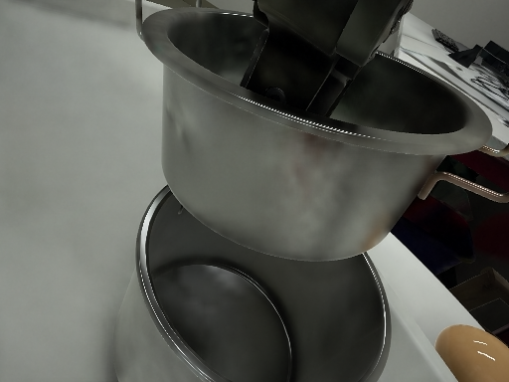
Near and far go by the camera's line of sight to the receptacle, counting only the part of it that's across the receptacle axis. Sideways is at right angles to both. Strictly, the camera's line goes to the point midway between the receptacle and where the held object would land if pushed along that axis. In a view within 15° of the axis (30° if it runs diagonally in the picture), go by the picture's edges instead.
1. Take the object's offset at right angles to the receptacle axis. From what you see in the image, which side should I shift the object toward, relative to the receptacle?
The right
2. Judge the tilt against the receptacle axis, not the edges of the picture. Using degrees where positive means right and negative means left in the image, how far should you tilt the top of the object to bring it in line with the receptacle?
13°
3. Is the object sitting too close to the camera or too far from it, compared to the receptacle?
Too far
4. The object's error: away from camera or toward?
Away from the camera.
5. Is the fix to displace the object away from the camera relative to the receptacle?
No
